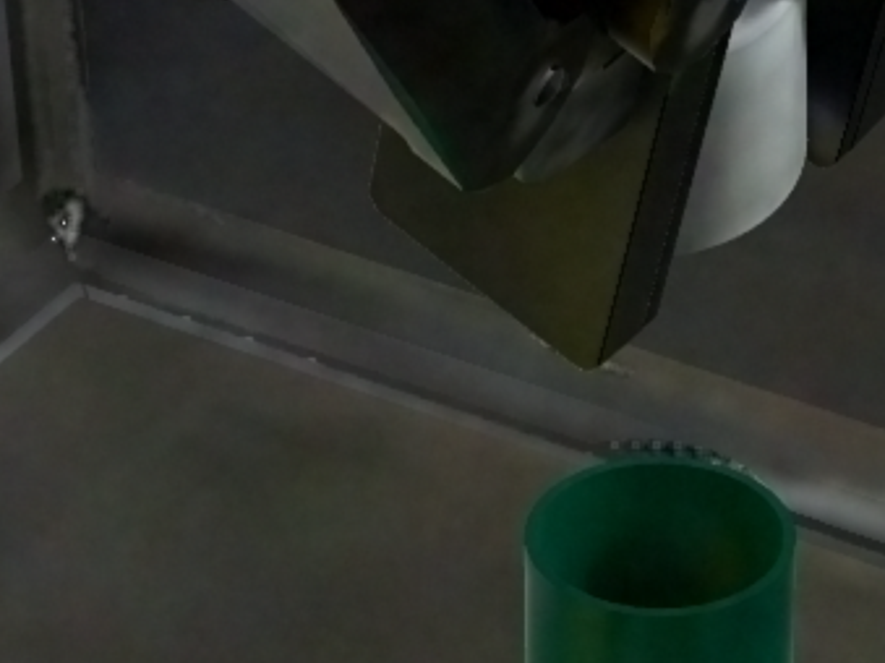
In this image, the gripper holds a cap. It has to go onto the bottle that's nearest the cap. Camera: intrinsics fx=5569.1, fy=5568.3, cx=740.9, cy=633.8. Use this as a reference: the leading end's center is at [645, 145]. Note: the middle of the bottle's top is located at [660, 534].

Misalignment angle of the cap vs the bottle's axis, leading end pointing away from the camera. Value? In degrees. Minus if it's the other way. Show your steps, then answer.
Leading end at [645, 145]
10 mm back along its center line: [643, 42]
If it were straight, that would be at [646, 23]
The difference has a component of 15.8 px toward the camera
At about 7.36 px/mm, that's 15.8 / 7.36 = 2.1 mm
Its tail end leans asin(2.1 / 10) = 12° that way, so its leading end points away from the camera
=> 12
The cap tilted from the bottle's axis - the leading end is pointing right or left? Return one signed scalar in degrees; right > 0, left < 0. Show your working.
Leading end at [645, 145]
10 mm back along its center line: [643, 42]
If it were straight, that would be at [646, 23]
The difference has a component of 3.4 px left
At about 14.31 px/mm, that's 3.4 / 14.31 = 0.2 mm
Its tail end leans asin(0.2 / 10) = 1° that way, so its leading end points right
=> 1
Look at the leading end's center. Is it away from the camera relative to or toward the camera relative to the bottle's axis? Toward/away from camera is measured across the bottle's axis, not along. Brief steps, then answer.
Leading end at [645, 145], bottle at [660, 534]
Gap along the axis ≈ 32.1 mm
Pushed straight on, it lands at [642, 512]
Its miss has a component of 22.4 px away from the camera
Scale that way ≈ 7.86 px/mm
Offset = 22.4 / 7.86 = 2.8 mm
=> Away
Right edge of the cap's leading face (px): [807, 144]
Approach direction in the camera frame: [-0.02, 0.80, 0.60]
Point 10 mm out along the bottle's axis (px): [661, 423]
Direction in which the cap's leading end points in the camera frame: [0.01, 0.65, 0.76]
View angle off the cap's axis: 46°
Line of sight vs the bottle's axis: 54°
